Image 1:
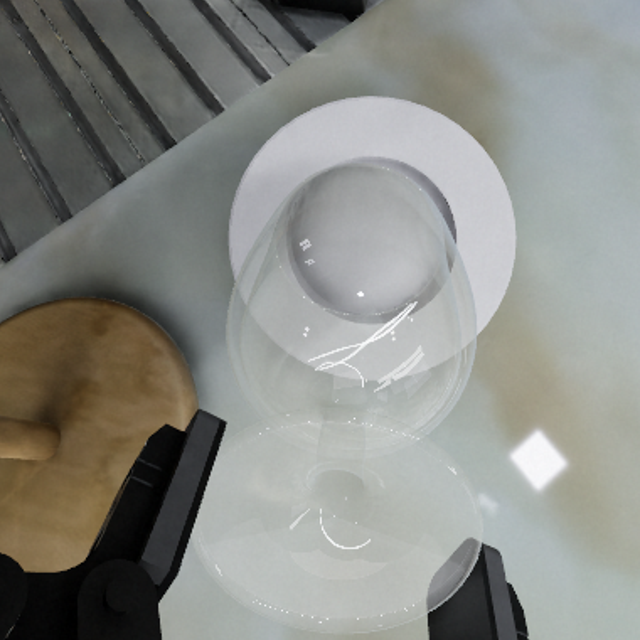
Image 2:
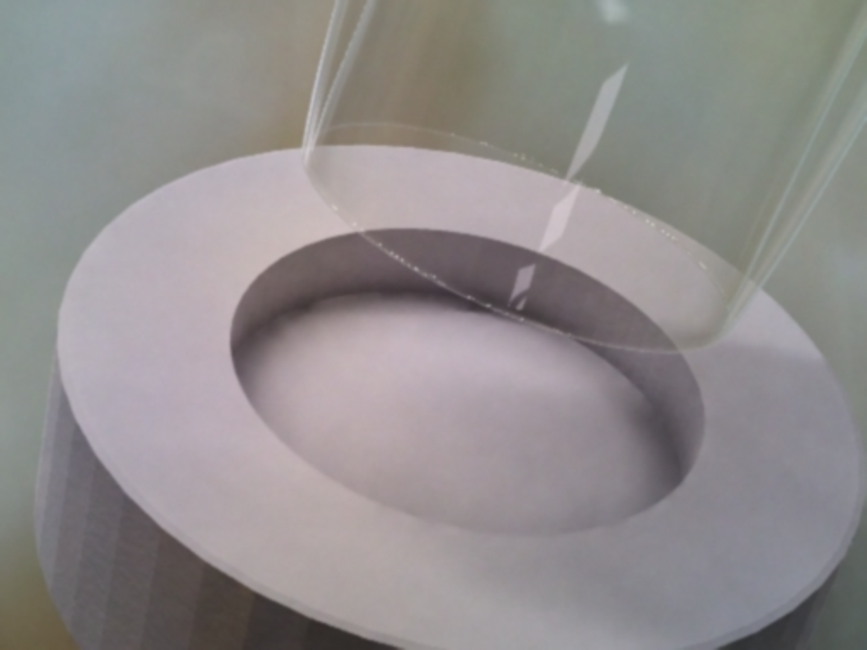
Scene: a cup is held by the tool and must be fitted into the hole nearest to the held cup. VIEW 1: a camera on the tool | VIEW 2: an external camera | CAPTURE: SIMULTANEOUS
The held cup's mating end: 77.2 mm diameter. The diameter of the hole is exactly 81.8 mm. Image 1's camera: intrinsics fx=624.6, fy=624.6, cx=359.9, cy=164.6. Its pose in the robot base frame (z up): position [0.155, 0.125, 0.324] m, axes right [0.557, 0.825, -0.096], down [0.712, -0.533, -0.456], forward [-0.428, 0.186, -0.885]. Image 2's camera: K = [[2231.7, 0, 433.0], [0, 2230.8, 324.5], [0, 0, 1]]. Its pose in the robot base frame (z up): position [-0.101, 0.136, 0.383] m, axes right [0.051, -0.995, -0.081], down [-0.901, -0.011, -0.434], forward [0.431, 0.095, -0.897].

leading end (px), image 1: (359, 242)
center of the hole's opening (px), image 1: (371, 241)
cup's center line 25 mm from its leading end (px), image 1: (356, 272)
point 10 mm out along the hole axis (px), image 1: (371, 245)
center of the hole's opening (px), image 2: (470, 369)
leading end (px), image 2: (518, 231)
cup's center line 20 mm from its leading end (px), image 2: (567, 119)
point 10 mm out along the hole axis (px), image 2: (483, 322)
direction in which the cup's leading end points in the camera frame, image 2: [-0.36, 0.85, 0.38]
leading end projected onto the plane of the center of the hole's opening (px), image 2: (472, 399)
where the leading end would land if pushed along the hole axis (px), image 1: (360, 228)
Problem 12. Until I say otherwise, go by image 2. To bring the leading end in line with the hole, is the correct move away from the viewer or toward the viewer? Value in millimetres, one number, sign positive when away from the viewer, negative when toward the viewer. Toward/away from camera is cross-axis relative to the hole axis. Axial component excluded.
8
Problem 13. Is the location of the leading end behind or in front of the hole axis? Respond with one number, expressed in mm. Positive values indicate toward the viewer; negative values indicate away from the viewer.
8
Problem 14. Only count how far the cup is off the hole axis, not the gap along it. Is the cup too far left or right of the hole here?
right
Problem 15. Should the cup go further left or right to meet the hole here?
left
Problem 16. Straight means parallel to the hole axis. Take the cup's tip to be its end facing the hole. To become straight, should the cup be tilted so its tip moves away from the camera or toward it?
It should be tilted so its tip moves away from the camera.
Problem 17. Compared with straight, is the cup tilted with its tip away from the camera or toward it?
It's tilted with its tip toward the camera.
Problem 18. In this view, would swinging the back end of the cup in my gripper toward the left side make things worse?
No
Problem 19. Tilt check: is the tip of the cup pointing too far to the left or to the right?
left
